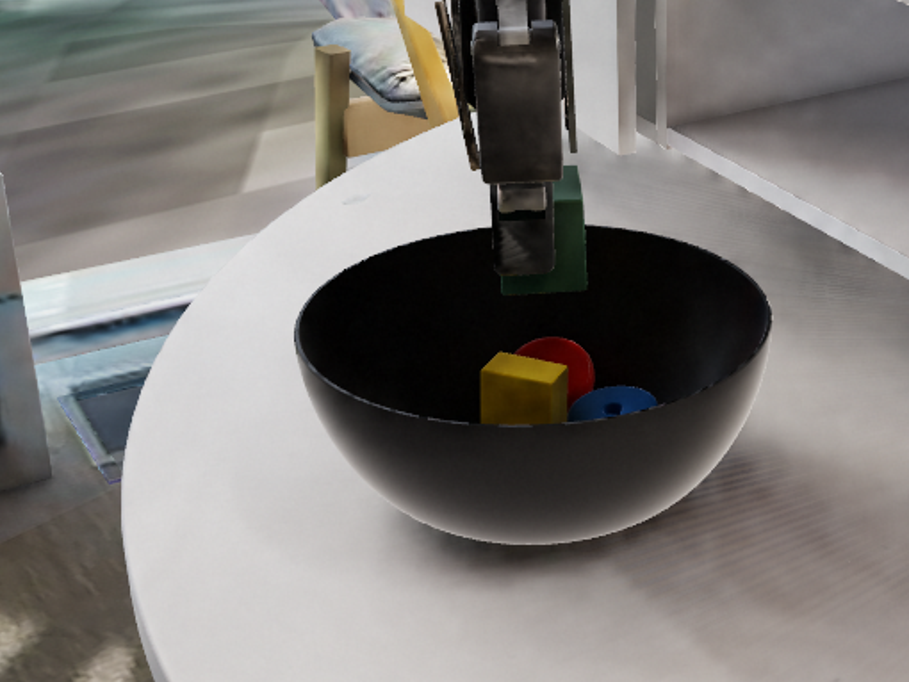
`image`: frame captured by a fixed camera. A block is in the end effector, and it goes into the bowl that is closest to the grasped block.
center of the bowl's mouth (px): (535, 313)
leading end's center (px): (542, 273)
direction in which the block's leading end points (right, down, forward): [0.00, 0.91, 0.42]
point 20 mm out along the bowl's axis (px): (533, 263)
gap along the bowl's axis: 5.8 mm
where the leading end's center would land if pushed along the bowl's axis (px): (543, 287)
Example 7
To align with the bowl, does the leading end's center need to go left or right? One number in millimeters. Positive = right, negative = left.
-3.1
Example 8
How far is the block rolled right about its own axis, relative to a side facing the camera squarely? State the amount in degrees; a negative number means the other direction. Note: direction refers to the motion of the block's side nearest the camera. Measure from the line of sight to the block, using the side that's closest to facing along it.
1
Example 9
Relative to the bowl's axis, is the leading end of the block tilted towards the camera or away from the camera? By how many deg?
towards, 1 degree
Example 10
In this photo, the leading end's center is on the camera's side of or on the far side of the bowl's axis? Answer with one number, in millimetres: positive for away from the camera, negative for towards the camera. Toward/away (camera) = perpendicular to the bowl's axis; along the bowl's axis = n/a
22.2
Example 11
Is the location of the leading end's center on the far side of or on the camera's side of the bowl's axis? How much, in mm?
far side, 22.2 mm
